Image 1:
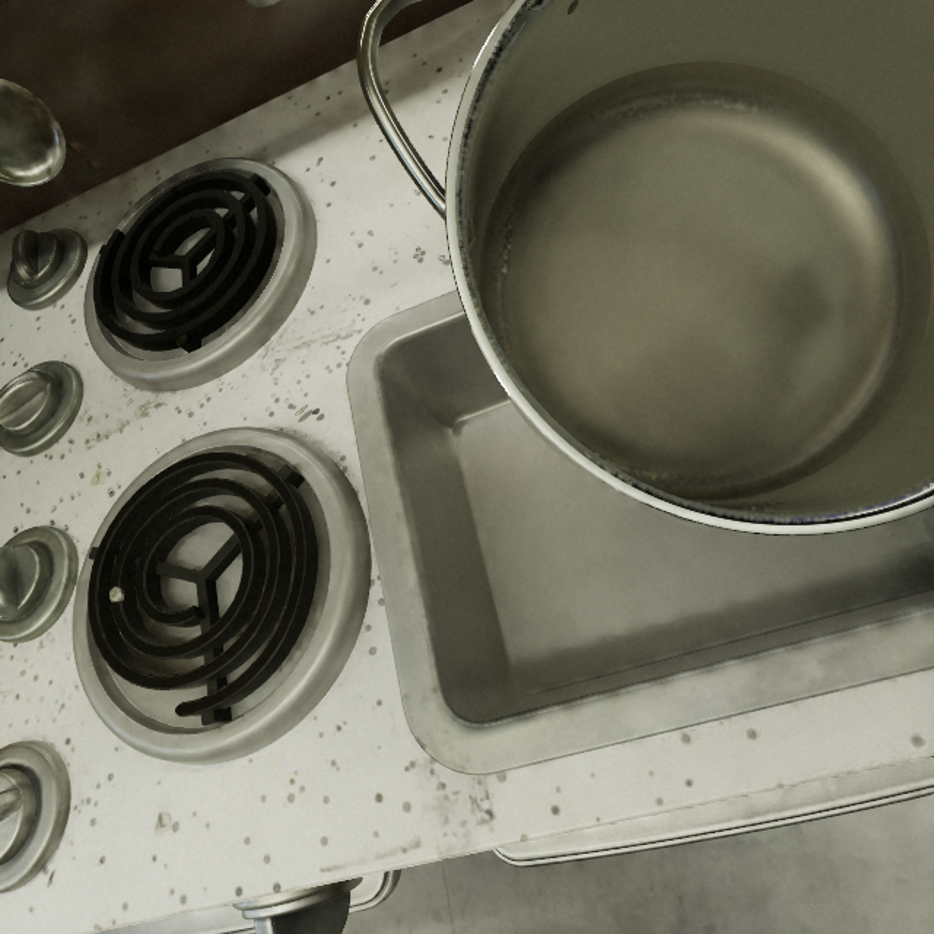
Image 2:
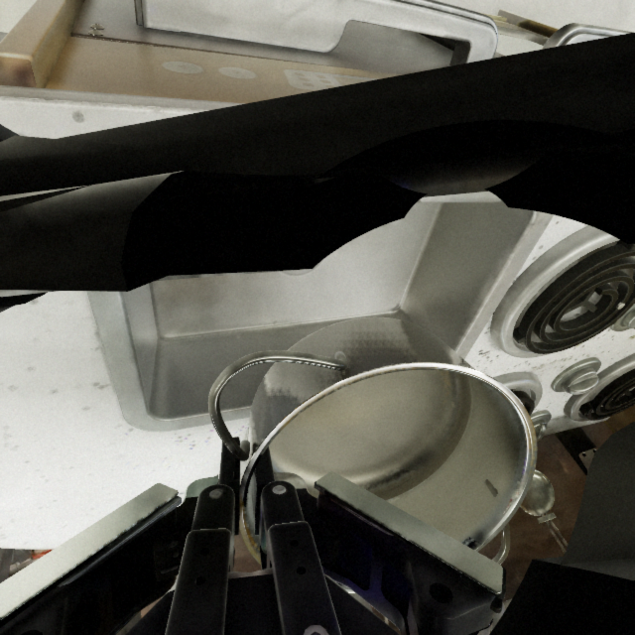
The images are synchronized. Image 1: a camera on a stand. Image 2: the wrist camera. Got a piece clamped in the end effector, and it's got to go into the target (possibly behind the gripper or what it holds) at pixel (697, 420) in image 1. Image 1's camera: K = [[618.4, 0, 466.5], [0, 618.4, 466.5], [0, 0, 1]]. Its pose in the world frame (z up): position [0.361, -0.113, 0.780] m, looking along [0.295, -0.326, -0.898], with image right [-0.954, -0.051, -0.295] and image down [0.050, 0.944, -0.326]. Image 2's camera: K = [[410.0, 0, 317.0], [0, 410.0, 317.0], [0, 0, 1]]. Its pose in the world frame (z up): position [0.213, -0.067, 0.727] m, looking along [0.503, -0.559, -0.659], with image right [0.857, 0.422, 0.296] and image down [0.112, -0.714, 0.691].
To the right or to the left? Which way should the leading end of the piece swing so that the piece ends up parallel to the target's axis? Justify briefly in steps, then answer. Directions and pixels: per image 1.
Leading end at [684, 296]
50 mm back along its center line: [760, 218]
If it were straight, that would be at [688, 163]
The difference has a component of 76.2 px to the right
At about 5.15 px/mm, that's 76.2 / 5.15 = 14.8 mm
Its tail end leans asin(14.8 / 50) = 17° that way, so its leading end points to the left
=> Right

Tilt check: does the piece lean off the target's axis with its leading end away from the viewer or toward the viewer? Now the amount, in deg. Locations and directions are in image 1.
Away, 15 degrees

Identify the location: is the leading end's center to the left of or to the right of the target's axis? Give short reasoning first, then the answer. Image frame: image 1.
Leading end at [684, 296], target at [697, 420]
Gap along the axis ≈ 52.6 mm
Pushed straight in, it lands at [681, 379]
Its miss has a component of 19.4 px to the left
Scale that way ≈ 2.96 px/mm
Offset = 19.4 / 2.96 = 6.6 mm
=> Left

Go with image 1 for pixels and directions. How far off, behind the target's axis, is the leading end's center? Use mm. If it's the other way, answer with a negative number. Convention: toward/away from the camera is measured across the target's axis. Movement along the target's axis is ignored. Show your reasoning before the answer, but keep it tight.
Image 1: leading end at [684, 296], target at [697, 420]
Image 2: leading end at [356, 407], target at [332, 319]
Let g be the gap along the axis, d the offset away from image 1's camera, and s the offset to the right in image 1
s ≈ -6.5 mm
In image 1 it looks 34.9 mm out along the axis: 0.39 g + 0.92 d + 0.03 s = 34.9
In image 2 it looks 49.8 mm out along the axis: 0.76 g + 0.41 d - 0.5 s = 49.8
Solving: g = 52.7 mm, d = 15.8 mm
=> +15.8
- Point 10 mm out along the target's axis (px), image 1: [699, 408]
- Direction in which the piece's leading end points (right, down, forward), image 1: [0.03, 0.05, 1.00]
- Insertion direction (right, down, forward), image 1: [0.30, 0.33, 0.90]
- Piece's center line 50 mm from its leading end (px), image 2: [384, 475]
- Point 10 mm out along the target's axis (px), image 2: [337, 331]
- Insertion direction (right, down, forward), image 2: [-0.30, -0.69, 0.66]
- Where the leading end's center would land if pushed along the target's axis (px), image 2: [326, 338]

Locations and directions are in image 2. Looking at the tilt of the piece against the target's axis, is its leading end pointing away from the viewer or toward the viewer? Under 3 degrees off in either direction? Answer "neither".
Away

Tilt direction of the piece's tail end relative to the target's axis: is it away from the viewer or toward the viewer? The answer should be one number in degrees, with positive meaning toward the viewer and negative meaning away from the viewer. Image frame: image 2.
+23
